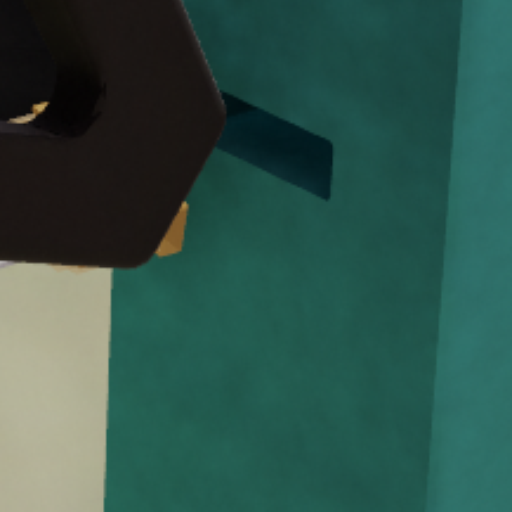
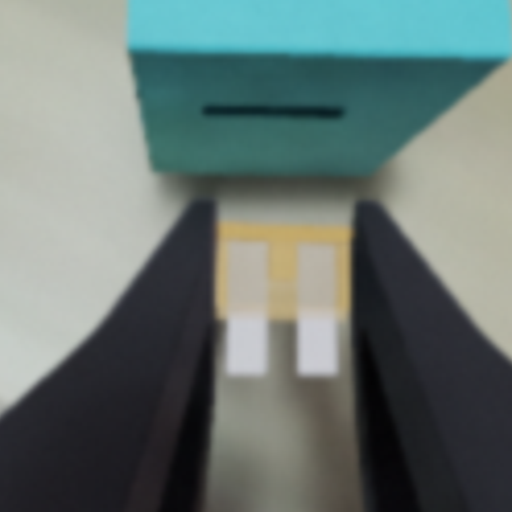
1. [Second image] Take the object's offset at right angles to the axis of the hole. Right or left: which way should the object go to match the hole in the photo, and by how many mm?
Left, 0.9 mm
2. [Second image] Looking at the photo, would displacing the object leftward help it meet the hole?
Yes
